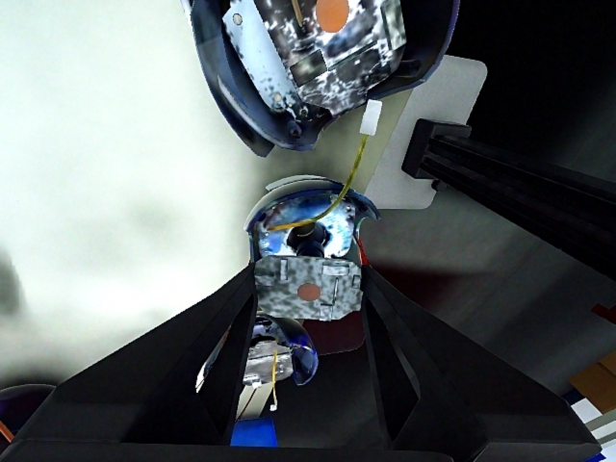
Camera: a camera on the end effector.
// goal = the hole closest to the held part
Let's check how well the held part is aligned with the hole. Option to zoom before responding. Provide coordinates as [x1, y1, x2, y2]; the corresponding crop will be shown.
[240, 190, 360, 310]
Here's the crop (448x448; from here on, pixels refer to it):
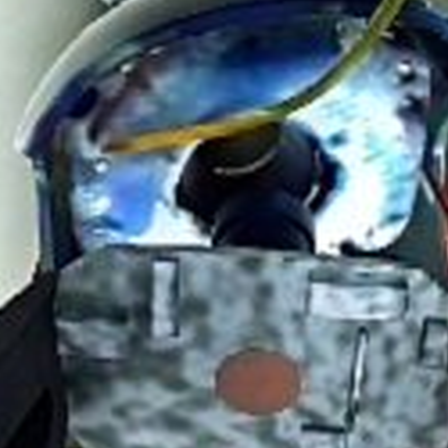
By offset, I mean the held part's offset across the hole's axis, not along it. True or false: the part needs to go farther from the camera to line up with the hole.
False
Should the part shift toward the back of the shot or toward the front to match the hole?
Toward the front
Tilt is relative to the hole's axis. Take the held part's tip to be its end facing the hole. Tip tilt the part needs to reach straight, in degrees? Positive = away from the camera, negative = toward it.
-7°
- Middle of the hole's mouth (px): [250, 181]
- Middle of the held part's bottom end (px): [264, 229]
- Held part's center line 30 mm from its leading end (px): [258, 363]
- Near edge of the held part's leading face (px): [252, 186]
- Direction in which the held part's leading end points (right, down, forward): [0.03, -0.50, 0.86]
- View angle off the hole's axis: 37 deg
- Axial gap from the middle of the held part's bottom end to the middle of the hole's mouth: 10.7 mm
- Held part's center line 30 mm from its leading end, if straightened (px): [309, 371]
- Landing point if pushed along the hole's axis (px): [251, 189]
